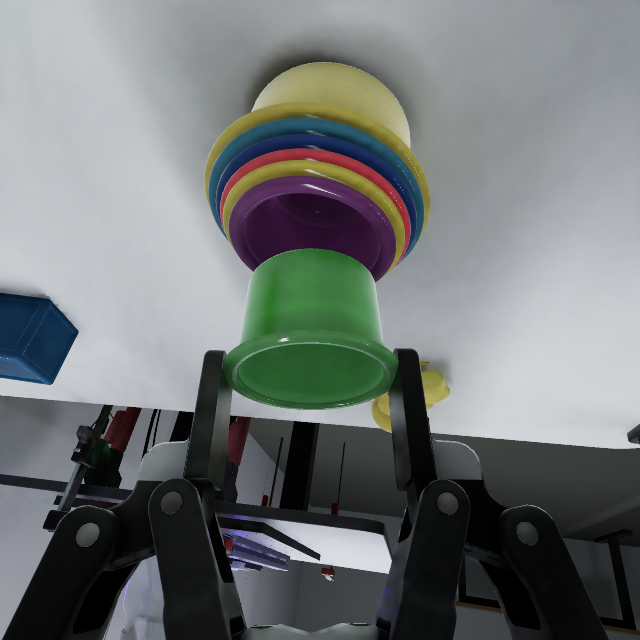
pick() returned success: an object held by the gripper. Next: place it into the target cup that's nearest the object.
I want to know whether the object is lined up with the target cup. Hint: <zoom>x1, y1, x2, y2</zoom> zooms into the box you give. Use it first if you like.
<zoom>150, 100, 440, 390</zoom>
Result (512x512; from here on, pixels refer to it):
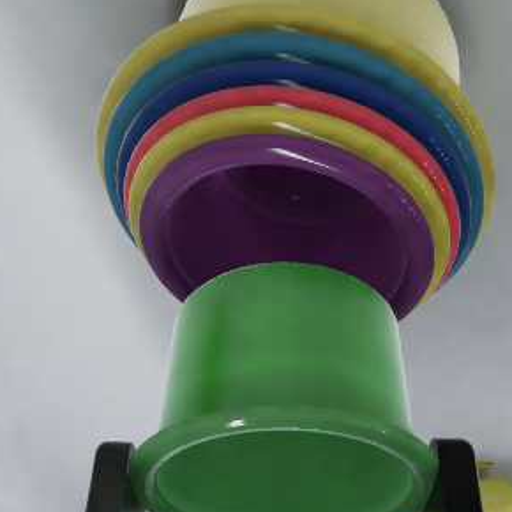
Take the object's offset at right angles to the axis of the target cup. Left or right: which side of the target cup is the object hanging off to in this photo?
right
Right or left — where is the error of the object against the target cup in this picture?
Right
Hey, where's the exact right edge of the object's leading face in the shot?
[389, 336]
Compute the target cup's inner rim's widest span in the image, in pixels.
250
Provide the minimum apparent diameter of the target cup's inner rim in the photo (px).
165
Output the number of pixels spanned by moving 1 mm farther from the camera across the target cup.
3.3
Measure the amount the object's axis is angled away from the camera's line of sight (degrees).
53.3
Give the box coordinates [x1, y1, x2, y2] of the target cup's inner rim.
[161, 166, 408, 336]
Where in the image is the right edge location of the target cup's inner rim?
[404, 287]
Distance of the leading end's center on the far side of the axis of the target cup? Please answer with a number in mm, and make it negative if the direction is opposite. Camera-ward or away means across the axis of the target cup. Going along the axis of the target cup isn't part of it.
8.4
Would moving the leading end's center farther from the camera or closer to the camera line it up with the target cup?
closer
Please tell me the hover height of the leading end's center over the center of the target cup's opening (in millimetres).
9.3
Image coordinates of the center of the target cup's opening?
[283, 263]
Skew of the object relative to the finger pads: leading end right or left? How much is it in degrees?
0.0°
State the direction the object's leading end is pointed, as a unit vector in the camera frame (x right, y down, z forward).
[0.00, -0.85, 0.53]
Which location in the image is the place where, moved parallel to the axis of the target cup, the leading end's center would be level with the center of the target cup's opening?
[293, 292]
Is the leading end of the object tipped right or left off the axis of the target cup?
left
